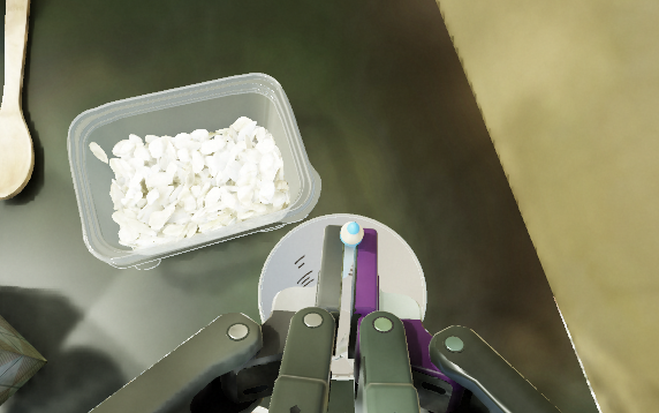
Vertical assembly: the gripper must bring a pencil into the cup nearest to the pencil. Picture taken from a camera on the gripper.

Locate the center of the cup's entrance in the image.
(343, 292)

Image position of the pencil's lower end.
(342, 272)

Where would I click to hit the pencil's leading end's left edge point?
(336, 272)

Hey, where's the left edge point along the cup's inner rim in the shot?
(261, 290)

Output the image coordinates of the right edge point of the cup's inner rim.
(424, 293)

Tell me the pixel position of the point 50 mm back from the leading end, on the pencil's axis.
(344, 264)

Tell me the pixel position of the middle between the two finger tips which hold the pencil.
(349, 249)

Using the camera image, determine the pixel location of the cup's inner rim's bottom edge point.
(342, 376)

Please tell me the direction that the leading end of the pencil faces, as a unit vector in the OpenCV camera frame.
[-0.06, 0.16, 0.98]

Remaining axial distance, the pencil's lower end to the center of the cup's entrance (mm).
Hard to tell from nearly end-on: roughly 3 to 38 mm. A side view would settle it.

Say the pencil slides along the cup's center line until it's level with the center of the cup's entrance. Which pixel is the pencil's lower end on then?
(342, 275)

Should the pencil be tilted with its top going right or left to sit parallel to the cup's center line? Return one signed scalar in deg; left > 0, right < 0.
-1

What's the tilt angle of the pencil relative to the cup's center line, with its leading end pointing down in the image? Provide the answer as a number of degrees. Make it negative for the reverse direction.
-12

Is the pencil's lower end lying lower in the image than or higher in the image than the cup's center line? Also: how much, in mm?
higher, 9.7 mm

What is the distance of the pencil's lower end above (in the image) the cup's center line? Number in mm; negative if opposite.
+9.7

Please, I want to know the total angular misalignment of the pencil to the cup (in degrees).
12°
